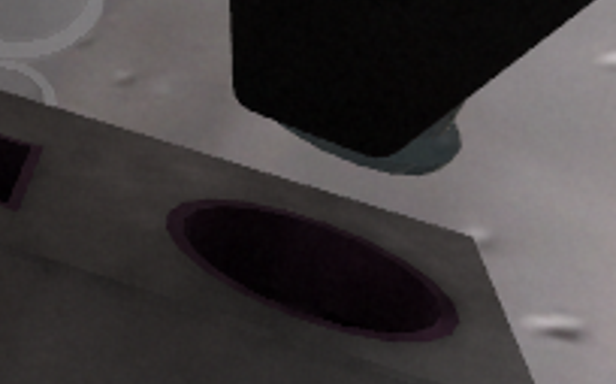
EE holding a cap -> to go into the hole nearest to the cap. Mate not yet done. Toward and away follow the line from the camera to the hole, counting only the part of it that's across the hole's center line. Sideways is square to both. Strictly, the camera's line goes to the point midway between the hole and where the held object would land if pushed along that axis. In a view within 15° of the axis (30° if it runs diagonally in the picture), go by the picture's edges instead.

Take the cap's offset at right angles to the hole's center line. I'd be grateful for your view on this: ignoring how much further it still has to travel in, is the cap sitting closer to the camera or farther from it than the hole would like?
farther
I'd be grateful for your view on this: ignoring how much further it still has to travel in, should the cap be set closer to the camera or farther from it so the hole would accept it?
closer
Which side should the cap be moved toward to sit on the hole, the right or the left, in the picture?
right
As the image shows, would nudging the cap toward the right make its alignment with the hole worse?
No
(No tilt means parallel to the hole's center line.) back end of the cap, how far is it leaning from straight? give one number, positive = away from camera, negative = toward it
-10°
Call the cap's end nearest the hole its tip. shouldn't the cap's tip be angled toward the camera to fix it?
yes
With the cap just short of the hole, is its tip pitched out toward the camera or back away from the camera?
Back away from the camera
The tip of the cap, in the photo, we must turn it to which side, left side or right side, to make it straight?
right
